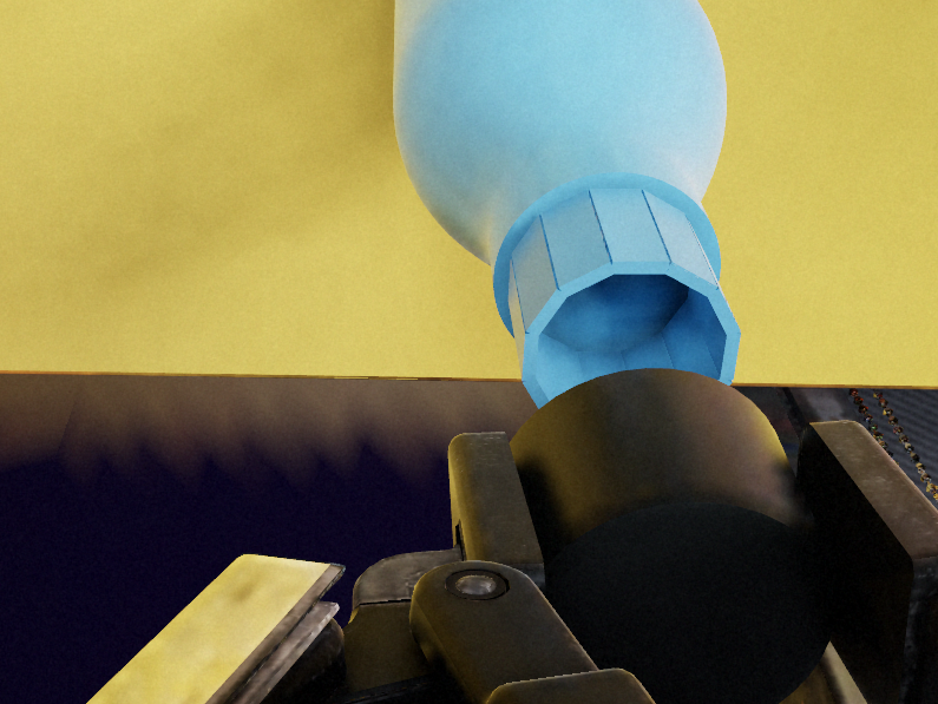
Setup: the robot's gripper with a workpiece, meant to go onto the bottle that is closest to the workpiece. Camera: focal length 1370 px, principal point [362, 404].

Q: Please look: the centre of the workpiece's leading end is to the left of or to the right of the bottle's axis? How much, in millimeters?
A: Left, 4.1 mm

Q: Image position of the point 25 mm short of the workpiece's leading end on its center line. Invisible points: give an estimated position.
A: [675, 620]

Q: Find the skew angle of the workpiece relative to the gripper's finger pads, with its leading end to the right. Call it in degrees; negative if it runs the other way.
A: 0

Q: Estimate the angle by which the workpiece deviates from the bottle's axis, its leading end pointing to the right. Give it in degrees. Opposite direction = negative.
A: -1

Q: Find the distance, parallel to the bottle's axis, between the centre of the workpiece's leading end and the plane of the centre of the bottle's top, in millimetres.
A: 28.8 mm

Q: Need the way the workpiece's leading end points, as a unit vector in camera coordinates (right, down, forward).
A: [0.00, -0.53, 0.85]

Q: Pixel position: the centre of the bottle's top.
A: [630, 357]

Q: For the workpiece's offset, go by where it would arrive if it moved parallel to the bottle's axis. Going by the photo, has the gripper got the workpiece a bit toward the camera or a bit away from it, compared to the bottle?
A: A bit away from the camera, 1.8 mm.

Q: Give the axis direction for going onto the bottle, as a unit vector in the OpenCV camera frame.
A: [0.01, -0.54, 0.84]

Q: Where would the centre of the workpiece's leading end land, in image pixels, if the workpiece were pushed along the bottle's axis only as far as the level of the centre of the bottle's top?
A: [605, 375]

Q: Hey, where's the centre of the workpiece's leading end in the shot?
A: [637, 491]
